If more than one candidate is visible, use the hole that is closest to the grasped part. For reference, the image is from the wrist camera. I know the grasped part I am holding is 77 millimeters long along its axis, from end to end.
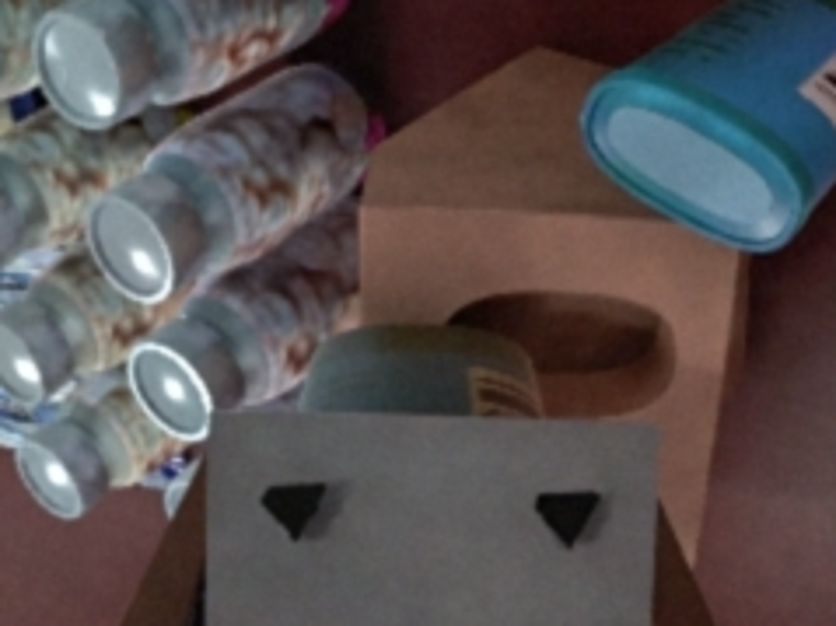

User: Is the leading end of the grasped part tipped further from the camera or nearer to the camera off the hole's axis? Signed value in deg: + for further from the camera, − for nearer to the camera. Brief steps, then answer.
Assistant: If it were straight, the grasped part would be seen about 25° from end-on
It's seen about 19° from end-on
Its tail end leans 25 - 19 = 6° nearer to the camera, so its leading end points further from the camera
Answer: 6
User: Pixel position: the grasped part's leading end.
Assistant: [420, 382]
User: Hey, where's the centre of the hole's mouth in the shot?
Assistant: [558, 356]
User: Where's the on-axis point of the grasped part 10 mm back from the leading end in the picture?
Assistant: [420, 401]
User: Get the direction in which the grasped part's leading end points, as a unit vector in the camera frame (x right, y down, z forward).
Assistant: [0.00, -0.44, 0.90]
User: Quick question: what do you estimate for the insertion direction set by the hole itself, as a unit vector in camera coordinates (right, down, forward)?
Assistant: [0.02, -0.53, 0.85]
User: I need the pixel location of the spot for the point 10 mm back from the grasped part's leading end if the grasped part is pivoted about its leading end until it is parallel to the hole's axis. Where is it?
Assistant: [419, 407]
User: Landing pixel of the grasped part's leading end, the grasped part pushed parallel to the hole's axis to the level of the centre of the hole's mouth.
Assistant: [421, 364]
